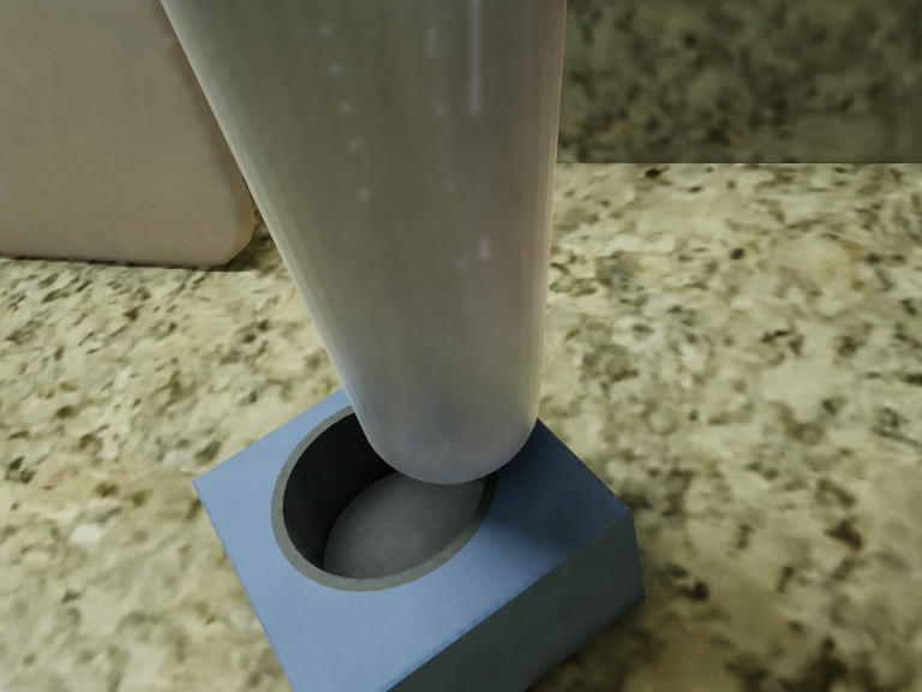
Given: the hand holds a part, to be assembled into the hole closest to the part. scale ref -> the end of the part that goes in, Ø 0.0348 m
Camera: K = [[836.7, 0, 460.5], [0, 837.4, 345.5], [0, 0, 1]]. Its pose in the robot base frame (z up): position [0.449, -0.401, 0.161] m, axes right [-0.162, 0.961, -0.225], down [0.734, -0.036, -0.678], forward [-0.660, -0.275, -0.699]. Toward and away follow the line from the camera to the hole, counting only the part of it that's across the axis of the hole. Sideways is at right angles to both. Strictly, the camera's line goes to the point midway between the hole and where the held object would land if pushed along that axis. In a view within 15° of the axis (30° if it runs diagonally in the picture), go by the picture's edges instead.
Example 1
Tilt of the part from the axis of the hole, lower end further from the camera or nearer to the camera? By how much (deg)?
Further, 19.3°

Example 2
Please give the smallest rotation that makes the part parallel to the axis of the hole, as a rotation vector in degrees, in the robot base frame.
[11, -16, 0]

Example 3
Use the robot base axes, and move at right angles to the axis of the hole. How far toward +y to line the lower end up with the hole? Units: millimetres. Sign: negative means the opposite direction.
-13.6

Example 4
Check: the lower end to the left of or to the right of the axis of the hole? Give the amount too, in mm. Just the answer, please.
Right, 18.1 mm

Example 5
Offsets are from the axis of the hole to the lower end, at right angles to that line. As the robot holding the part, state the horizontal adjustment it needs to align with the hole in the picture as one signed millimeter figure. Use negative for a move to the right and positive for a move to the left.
+18.1 mm

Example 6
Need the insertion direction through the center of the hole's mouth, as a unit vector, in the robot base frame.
[0.00, 0.00, -1.00]

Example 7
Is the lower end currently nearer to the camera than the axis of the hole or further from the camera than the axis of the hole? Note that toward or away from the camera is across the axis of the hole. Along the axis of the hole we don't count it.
Further

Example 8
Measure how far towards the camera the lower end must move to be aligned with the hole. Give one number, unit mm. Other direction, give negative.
+4.0

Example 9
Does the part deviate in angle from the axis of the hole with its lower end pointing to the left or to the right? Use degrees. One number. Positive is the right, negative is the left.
-1.9

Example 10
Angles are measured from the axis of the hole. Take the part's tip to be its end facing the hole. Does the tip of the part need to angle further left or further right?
Further right

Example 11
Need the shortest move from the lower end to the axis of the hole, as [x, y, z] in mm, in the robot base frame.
[12.6, -13.6, 0.0]

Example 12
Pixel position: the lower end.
(448, 399)

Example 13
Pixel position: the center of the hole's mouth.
(382, 482)

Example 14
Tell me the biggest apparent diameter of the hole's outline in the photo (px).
211 px

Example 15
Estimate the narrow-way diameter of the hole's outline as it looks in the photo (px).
165 px

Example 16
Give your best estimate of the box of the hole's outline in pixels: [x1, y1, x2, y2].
[283, 401, 485, 578]

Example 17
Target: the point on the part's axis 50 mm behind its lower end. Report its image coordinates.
(419, 256)

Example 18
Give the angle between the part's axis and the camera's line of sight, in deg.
23.6°

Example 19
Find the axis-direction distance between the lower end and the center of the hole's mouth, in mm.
9.6 mm

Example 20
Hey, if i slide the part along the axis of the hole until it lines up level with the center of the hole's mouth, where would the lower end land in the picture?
(460, 430)
